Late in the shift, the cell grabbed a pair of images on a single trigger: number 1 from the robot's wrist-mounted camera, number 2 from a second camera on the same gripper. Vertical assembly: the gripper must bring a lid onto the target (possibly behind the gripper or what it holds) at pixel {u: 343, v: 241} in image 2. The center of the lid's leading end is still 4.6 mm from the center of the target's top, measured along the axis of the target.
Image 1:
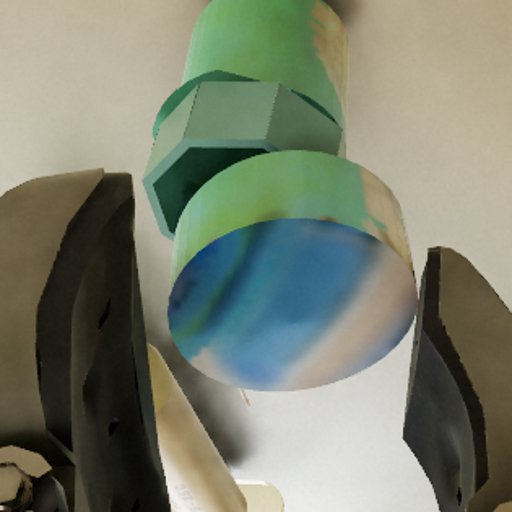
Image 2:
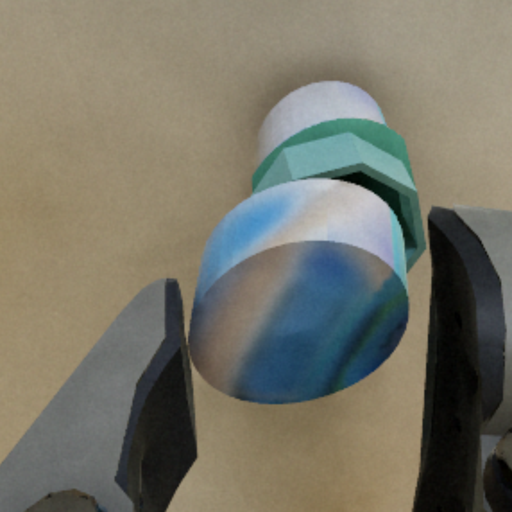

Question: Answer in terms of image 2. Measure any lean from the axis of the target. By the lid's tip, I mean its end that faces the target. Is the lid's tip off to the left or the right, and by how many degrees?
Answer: The right, 10°
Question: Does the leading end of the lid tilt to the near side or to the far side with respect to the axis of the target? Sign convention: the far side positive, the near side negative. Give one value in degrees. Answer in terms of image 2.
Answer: -8
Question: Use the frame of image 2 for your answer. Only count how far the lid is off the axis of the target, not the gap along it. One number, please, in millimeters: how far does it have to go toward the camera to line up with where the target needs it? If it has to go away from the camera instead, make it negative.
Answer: -2.0 mm
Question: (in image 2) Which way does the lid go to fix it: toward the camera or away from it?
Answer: Away from the camera, 2.0 mm.
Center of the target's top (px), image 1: (241, 211)
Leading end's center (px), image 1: (287, 247)
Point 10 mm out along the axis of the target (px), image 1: (227, 269)
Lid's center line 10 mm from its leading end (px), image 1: (286, 299)
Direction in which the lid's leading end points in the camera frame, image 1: [0.04, -0.76, 0.64]
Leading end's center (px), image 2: (301, 261)
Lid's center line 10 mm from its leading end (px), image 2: (302, 308)
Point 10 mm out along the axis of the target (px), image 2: (355, 276)
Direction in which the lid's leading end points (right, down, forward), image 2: [-0.11, -0.58, 0.81]
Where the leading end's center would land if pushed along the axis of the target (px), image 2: (297, 245)
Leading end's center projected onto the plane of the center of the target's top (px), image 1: (293, 220)
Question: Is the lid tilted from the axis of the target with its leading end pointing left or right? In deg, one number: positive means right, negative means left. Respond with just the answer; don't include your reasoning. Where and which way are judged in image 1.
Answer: -6
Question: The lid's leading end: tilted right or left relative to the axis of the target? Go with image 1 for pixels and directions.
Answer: Left
